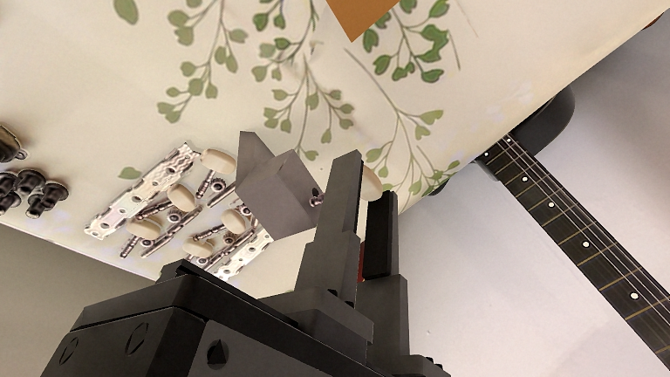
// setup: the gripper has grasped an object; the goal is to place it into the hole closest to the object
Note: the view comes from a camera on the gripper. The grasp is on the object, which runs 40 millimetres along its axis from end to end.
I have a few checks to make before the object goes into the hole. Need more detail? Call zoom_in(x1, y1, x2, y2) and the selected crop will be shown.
zoom_in(250, 160, 350, 260)
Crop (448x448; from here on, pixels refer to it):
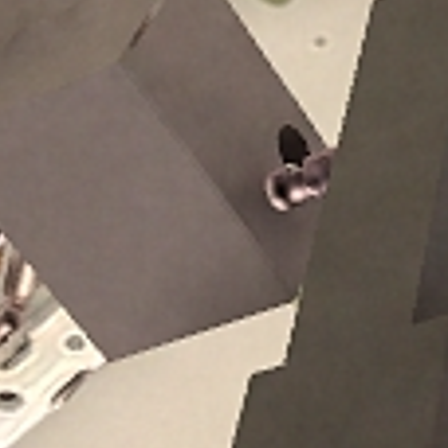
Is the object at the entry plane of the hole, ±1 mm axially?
yes
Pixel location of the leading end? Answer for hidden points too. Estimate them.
[279, 190]
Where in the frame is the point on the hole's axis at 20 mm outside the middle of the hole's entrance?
[434, 99]
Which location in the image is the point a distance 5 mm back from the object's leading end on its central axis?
[312, 178]
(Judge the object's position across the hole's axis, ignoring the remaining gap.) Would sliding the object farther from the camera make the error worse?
No
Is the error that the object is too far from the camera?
No
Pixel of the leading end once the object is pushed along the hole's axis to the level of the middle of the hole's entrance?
[275, 192]
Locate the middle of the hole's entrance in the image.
[295, 152]
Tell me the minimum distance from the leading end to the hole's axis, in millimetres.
8.6
